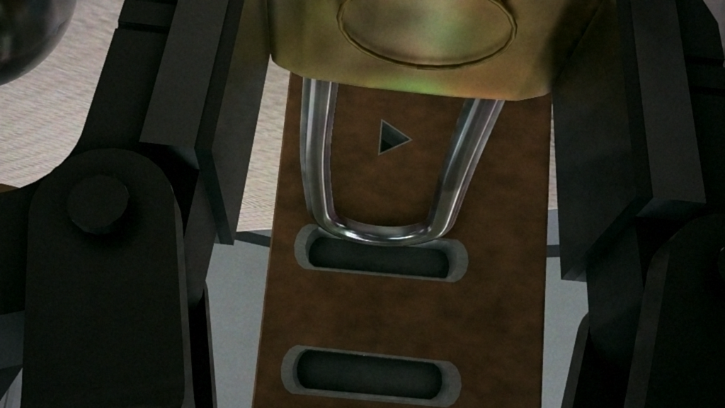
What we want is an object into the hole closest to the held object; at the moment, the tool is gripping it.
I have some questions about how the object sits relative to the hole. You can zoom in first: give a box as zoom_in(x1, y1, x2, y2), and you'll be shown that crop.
zoom_in(210, 0, 580, 370)
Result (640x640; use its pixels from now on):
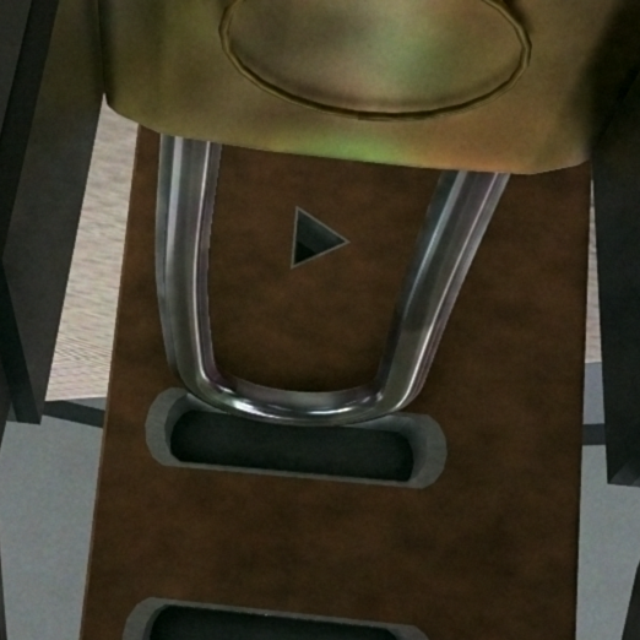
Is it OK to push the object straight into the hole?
No. Swing the object's tail end 2.6 degrees to the left and 13.1 degrees toward the bottom of the picture, pivoting on its leading end. Move the object 2 mm toward the bottom of the picture. Then slide it straight in.
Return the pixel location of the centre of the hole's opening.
(296, 437)
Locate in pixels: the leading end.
(287, 416)
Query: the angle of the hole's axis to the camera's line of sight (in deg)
8.4 degrees
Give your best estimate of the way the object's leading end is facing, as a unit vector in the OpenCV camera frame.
[-0.06, 0.42, 0.90]
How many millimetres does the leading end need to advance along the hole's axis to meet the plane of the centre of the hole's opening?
Hard to tell from nearly end-on: about 2 to 20 mm. A look from the side would help.
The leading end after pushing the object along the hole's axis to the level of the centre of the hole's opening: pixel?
(286, 423)
